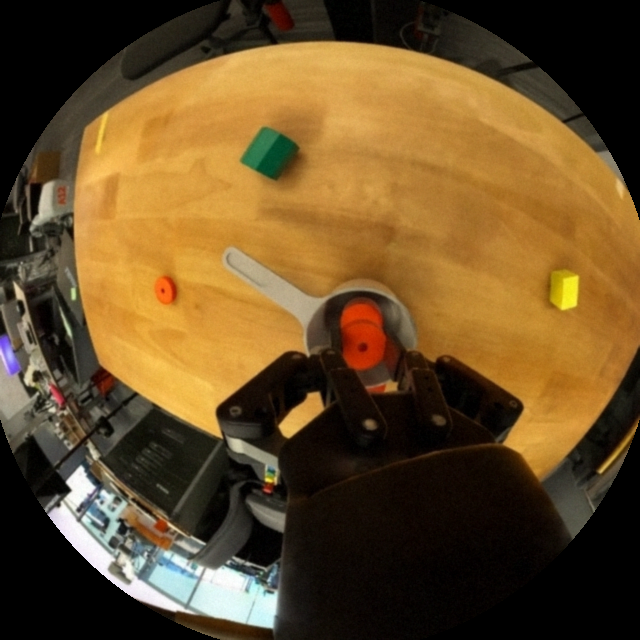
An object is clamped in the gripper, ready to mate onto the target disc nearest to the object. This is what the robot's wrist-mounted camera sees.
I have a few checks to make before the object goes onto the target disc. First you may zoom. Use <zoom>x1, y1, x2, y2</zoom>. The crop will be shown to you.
<zoom>320, 300, 430, 410</zoom>
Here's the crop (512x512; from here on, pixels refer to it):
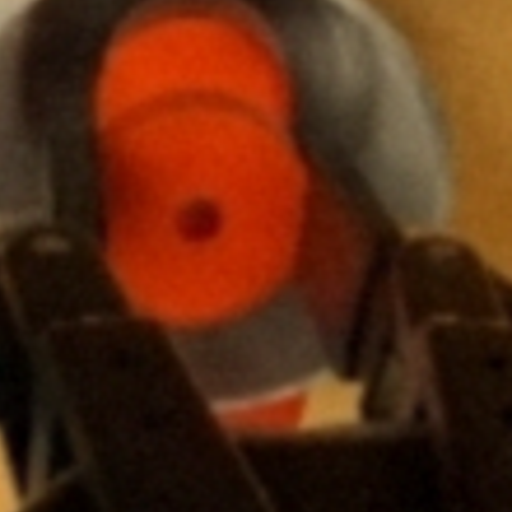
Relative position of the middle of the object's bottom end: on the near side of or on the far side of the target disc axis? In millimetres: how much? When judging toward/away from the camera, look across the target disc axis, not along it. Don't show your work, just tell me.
0.0 mm
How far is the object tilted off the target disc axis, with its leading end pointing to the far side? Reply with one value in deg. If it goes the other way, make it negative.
2
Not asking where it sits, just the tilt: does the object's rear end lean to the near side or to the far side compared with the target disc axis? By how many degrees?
near side, 2 degrees
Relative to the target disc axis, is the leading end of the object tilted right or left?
left
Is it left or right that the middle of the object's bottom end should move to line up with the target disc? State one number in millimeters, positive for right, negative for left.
-0.4
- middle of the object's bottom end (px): (188, 194)
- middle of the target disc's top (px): (193, 110)
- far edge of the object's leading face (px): (178, 294)
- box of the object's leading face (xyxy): [72, 85, 301, 294]
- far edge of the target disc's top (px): (185, 198)
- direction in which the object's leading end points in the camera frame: [0.02, -0.36, 0.93]
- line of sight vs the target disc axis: 23 degrees
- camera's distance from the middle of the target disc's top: 20.4 cm
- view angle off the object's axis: 28 degrees
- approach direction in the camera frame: [0.20, -0.38, 0.90]
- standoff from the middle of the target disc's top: 34.1 mm
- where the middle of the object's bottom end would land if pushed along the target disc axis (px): (195, 110)
